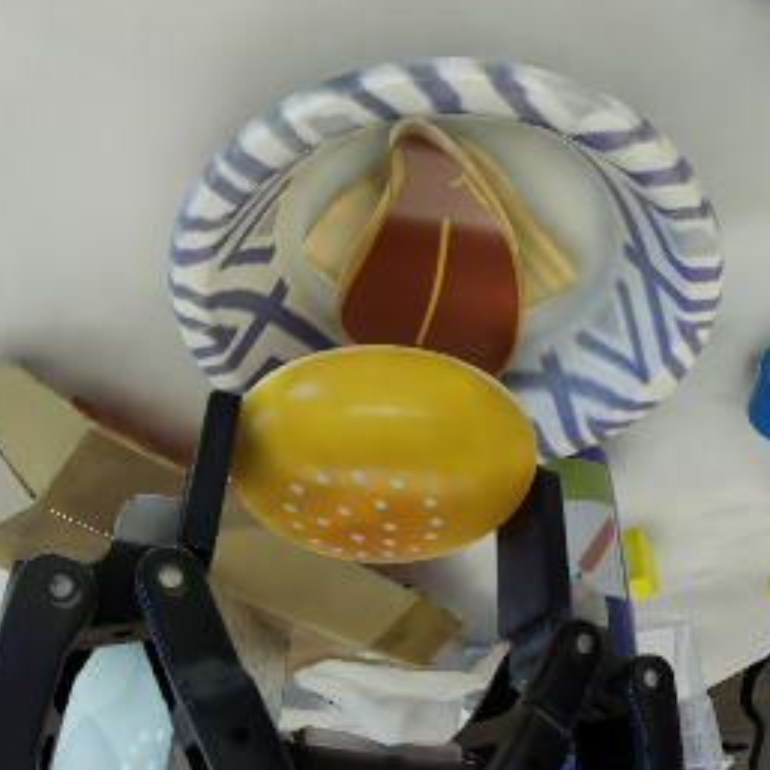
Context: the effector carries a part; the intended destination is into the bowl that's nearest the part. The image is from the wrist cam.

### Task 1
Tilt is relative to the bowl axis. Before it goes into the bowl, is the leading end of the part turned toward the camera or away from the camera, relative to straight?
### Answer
away
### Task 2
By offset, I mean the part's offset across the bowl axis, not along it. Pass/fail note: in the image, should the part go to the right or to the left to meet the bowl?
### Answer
To the right
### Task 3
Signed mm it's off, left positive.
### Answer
17.2 mm
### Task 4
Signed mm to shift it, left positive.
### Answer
-17.2 mm
